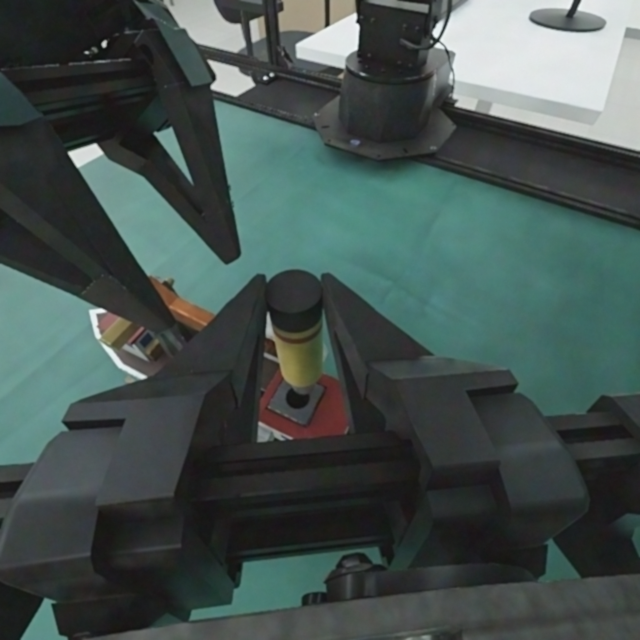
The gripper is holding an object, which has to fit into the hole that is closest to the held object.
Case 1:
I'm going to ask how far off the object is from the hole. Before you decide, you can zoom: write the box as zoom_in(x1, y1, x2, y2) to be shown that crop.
zoom_in(250, 340, 350, 440)
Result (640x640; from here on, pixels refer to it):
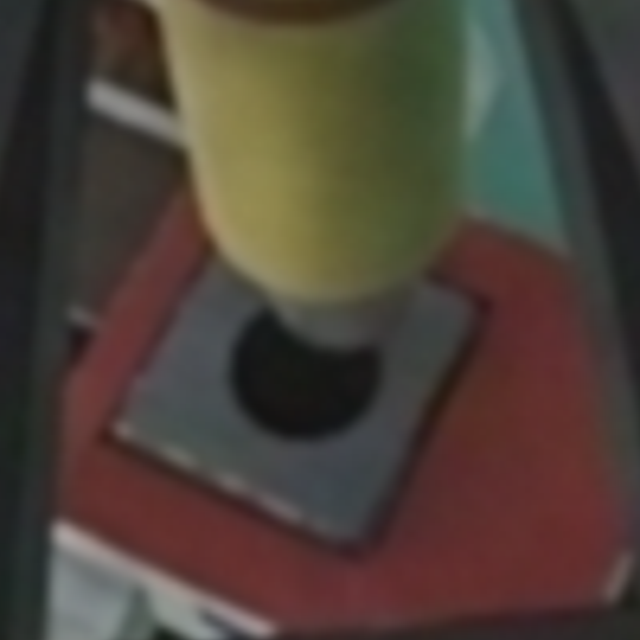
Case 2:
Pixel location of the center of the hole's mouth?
[306, 366]
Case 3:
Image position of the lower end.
[348, 288]
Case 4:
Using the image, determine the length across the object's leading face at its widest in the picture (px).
141 px
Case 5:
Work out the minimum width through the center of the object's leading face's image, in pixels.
129 px
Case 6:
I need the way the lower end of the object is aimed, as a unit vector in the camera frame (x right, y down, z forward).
[0.01, 0.59, 0.81]
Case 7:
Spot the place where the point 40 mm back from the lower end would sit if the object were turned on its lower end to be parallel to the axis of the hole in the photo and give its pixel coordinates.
[326, 72]
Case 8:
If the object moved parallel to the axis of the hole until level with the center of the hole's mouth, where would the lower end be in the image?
[353, 338]
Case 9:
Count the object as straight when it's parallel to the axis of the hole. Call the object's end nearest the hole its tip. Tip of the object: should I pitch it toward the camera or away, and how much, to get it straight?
Away, 2°
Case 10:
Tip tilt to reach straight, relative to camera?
2° away from the camera.
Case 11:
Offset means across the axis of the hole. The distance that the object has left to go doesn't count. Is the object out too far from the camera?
Yes
